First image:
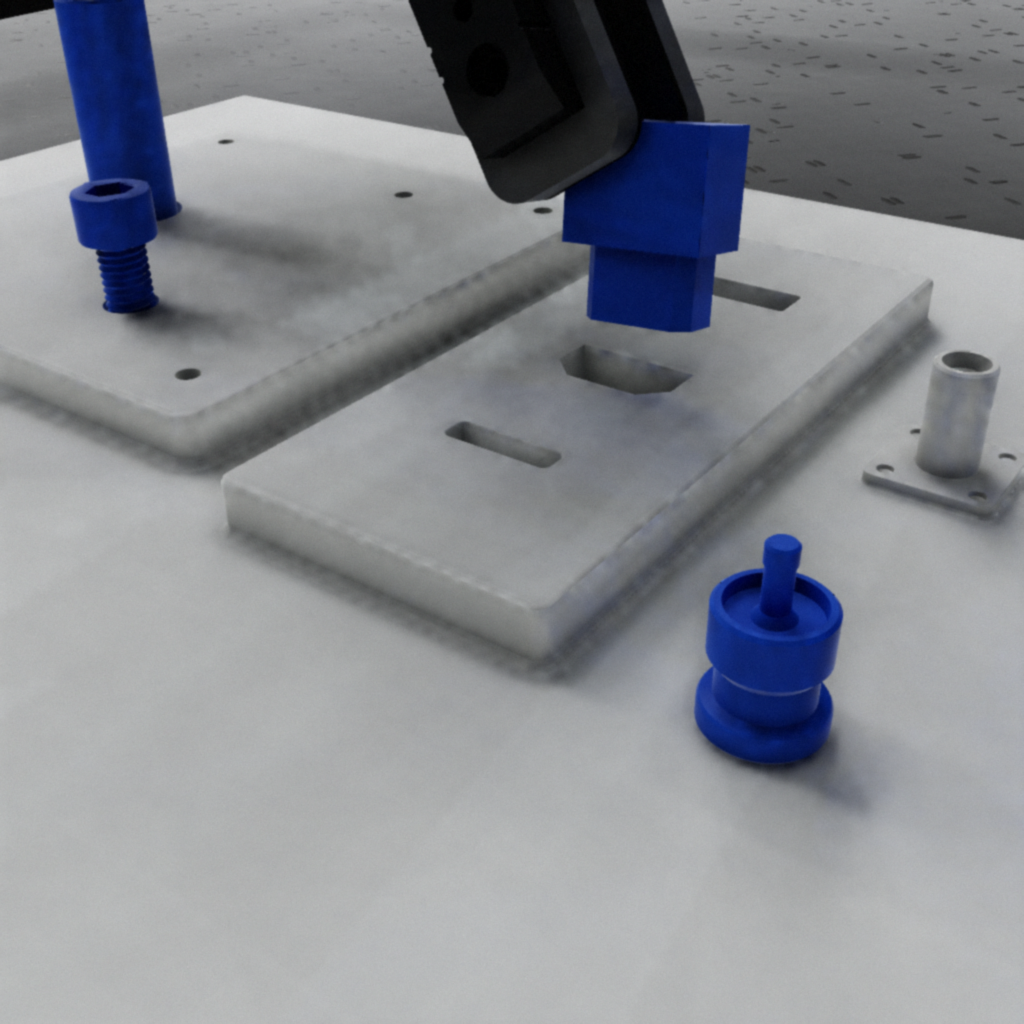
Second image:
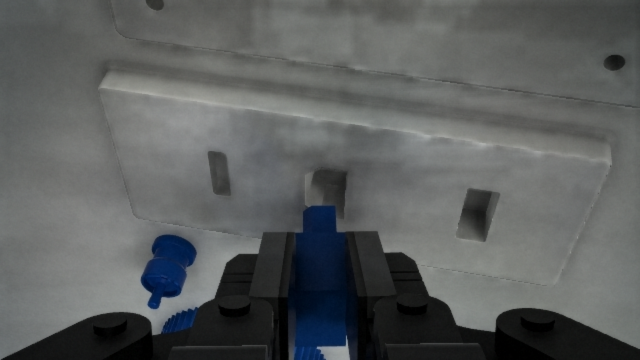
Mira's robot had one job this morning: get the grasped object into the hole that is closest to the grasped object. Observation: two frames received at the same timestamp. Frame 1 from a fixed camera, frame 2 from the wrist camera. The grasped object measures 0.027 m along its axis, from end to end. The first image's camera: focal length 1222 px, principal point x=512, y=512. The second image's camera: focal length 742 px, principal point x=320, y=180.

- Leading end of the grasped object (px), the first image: x=643, y=322
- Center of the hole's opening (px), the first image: x=619, y=370
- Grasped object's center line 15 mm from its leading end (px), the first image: x=651, y=211
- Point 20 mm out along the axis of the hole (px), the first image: x=624, y=236
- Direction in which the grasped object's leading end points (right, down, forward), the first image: [-0.04, 0.94, 0.33]
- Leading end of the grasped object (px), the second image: x=318, y=228
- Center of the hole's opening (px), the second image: x=325, y=193
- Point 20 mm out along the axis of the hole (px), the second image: x=309, y=258
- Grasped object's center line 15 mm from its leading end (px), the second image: x=319, y=277
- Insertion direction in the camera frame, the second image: [0.19, -0.74, 0.64]
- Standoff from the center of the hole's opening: 8.4 mm
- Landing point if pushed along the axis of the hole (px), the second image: x=325, y=202
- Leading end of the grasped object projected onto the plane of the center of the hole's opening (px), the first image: x=641, y=377
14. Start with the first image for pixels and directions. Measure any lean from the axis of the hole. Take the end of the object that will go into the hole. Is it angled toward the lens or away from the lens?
Toward the lens
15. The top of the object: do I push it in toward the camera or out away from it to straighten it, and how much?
In toward the camera, 13 degrees
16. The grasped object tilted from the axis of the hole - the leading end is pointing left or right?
Left
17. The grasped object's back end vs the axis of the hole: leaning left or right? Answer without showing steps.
Right
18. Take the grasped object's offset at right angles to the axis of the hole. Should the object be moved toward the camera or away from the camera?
away from the camera
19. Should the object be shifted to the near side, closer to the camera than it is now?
No
